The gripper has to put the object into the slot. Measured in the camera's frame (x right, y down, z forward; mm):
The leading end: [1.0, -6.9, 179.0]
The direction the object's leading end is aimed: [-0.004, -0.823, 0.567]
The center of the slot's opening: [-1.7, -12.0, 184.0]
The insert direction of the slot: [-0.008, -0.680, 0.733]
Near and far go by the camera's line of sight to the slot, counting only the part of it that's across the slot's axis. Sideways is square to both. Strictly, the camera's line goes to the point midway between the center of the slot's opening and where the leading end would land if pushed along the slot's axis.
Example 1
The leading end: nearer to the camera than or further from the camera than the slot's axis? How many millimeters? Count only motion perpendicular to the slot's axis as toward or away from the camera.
0 mm
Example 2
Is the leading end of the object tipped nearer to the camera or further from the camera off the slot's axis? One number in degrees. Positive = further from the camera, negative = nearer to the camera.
-13
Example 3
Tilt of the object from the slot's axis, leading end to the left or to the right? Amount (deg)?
0 degrees
